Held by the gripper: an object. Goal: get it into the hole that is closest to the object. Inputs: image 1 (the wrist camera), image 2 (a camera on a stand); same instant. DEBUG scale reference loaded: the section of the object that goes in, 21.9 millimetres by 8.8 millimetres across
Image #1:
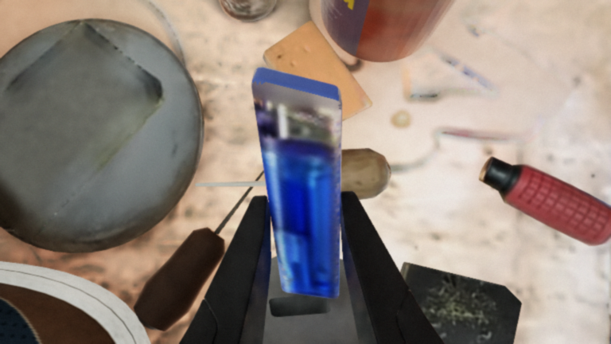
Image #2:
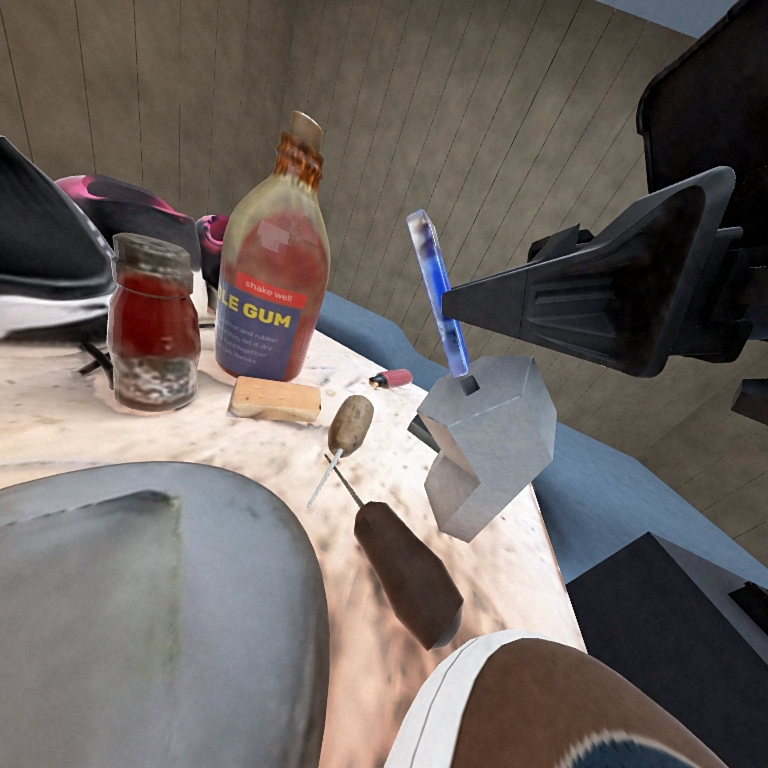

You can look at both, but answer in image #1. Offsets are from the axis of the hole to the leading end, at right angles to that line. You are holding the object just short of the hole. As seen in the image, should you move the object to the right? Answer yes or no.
No
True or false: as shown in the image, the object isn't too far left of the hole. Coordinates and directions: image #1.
True
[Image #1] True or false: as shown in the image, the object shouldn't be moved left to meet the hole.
False
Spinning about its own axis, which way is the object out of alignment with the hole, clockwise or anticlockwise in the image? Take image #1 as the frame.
It's out clockwise.
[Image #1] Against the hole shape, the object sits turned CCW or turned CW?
CW
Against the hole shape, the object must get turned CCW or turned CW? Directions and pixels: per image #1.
CCW
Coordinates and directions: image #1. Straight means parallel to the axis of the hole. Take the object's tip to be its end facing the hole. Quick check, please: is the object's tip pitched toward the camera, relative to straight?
No
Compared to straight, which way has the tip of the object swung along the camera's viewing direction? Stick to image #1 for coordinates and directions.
Away from the camera
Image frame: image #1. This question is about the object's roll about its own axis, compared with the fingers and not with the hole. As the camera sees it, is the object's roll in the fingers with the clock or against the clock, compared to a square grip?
with the clock
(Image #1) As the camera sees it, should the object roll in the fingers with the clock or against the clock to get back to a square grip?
against the clock
